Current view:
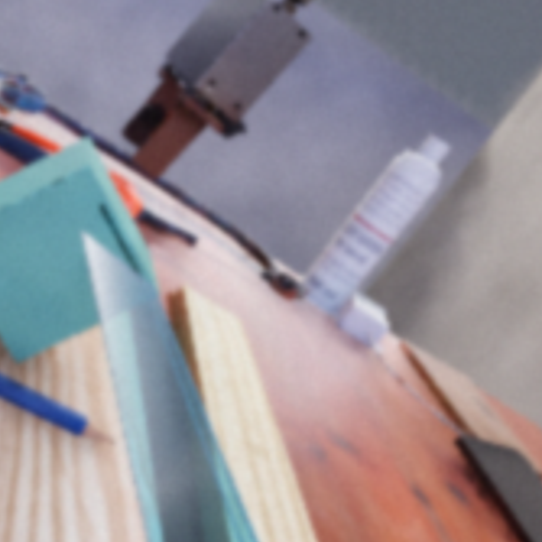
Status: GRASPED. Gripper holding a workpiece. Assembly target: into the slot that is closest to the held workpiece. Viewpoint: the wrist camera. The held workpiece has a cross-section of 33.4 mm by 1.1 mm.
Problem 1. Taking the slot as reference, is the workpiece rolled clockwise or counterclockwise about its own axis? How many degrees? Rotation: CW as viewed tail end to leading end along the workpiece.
counterclockwise, 22 degrees

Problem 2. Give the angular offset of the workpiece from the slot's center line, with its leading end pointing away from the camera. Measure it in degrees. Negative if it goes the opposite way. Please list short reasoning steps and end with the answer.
Leading end at (118, 260)
50 mm back along its center line: (139, 325)
If it were straight, that would be at (127, 327)
The difference has a component of 0.5 px closer to the camera
At about 3.16 px/mm, that's 0.5 / 3.16 = 0.2 mm
Its tail end leans asin(0.2 / 50) = 0° that way
So: 0

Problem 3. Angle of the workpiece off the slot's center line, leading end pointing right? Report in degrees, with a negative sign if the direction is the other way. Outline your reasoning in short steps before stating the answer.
Leading end at (118, 260)
50 mm back along its center line: (139, 325)
If it were straight, that would be at (127, 327)
The difference has a component of 12.4 px right
At about 3.55 px/mm, that's 12.4 / 3.55 = 3.5 mm
Its tail end leans asin(3.5 / 50) = 4° that way, so its leading end points left
So: -4
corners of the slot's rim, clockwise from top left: (98, 206), (103, 204), (145, 281), (140, 283)
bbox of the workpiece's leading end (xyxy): [81, 231, 154, 287]
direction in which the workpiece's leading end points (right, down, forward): [-0.16, -0.34, 0.93]
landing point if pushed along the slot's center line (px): (116, 244)
